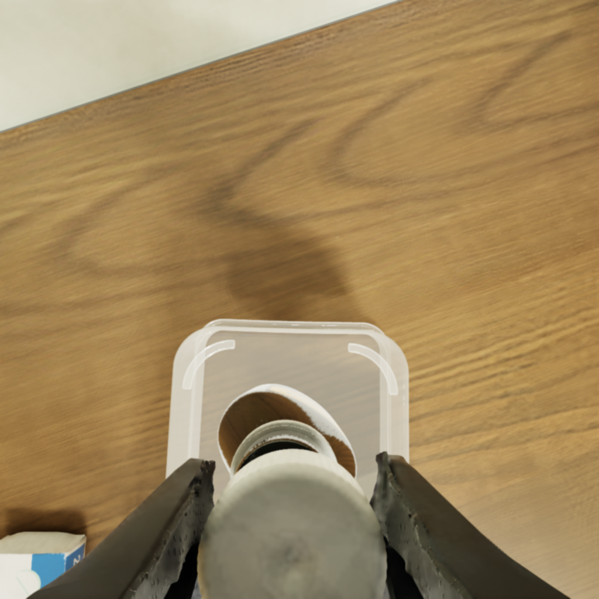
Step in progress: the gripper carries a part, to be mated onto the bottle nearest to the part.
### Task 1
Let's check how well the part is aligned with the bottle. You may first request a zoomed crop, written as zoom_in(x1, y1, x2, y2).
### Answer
zoom_in(200, 329, 470, 599)
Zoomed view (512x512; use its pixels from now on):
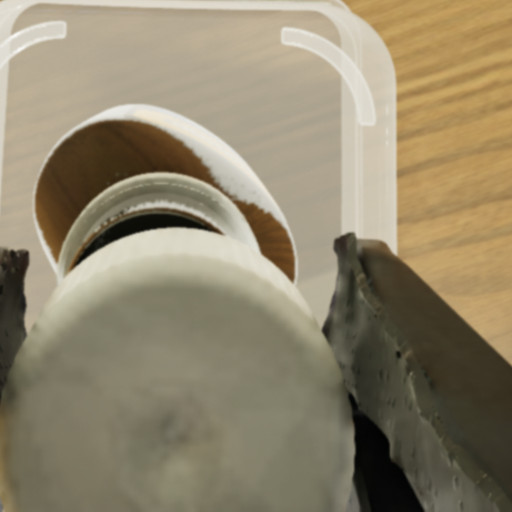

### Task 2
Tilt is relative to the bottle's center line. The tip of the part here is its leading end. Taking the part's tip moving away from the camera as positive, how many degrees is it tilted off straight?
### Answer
3°

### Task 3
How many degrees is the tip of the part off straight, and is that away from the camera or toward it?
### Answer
3°, away from the camera

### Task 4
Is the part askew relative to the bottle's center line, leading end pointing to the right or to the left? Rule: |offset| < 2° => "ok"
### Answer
ok

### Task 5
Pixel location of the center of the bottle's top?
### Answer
x=157, y=309

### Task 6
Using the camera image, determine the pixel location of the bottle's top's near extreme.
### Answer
x=165, y=208

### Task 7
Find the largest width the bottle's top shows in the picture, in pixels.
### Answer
204 px

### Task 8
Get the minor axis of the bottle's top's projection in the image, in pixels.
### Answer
195 px

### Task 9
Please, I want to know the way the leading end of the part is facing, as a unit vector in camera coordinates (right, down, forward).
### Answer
[-0.01, 0.17, 0.99]

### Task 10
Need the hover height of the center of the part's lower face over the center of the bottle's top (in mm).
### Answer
27 mm

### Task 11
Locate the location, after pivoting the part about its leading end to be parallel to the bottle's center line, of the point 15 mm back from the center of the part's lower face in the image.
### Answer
x=173, y=455

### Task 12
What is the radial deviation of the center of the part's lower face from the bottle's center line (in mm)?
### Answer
3 mm
